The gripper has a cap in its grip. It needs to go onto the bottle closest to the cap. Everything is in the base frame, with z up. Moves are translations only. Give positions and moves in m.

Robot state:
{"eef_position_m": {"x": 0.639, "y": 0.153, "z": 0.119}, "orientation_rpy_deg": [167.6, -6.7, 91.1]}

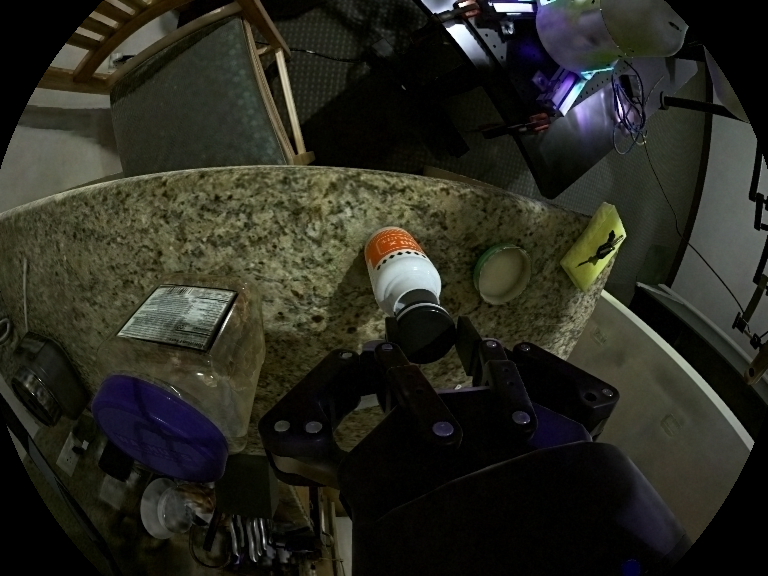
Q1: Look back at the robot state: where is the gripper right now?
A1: {"x": 0.639, "y": 0.153, "z": 0.119}
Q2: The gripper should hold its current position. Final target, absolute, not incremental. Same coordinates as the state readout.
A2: {"x": 0.639, "y": 0.153, "z": 0.119}
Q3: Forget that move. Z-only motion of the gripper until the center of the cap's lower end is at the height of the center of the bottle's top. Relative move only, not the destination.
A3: {"x": 0.000, "y": 0.000, "z": -0.008}
